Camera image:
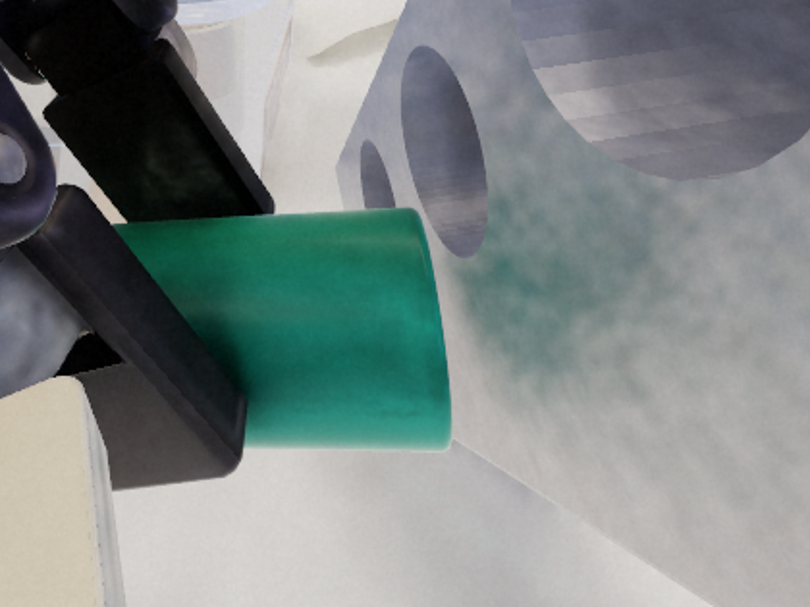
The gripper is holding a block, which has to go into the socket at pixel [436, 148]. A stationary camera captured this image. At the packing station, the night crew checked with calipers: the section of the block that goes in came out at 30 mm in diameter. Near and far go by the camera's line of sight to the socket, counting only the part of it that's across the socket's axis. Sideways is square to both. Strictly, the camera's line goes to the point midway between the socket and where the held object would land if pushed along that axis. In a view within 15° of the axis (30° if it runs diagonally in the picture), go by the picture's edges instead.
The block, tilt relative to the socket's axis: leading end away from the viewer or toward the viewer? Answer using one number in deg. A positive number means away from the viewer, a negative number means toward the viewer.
-11.4
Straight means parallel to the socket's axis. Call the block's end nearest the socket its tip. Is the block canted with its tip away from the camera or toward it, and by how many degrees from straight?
Tip toward the camera, 11.4°
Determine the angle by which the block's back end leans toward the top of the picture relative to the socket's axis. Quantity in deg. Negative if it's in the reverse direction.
+6.4
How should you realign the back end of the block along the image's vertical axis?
Tilt it down
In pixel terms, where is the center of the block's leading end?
(432,318)
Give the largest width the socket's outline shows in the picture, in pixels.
217 px
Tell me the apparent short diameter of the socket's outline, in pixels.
75 px
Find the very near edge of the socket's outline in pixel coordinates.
(475,124)
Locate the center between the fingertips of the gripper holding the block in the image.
(212,327)
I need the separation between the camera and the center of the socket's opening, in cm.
8.7 cm
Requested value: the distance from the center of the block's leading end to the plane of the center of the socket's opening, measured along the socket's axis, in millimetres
6.5 mm
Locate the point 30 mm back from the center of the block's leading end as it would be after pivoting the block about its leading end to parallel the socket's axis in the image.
(214,356)
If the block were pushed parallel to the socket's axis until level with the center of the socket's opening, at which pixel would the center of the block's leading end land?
(477,310)
